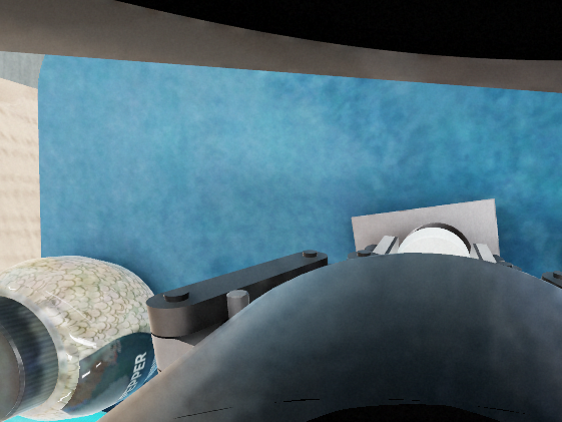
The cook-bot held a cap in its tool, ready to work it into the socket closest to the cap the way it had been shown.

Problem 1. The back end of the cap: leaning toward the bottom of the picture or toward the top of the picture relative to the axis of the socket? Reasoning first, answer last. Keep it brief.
Leading end at (432, 264)
10 mm back along its center line: (432, 271)
If it were straight, that would be at (430, 267)
The difference has a component of 3.7 px toward the bottom of the picture
At about 2.19 px/mm, that's 3.7 / 2.19 = 1.7 mm
Its back end leans asin(1.7 / 10) = 10° that way, so its leading end points toward the top of the picture
Answer: Down
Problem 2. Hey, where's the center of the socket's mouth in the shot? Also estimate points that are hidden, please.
(435, 260)
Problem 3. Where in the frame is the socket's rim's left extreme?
(398, 260)
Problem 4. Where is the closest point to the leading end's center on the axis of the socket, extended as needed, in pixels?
(432, 263)
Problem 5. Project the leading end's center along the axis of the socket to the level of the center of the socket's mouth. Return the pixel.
(435, 261)
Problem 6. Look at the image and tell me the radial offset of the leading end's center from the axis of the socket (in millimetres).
0.5 mm
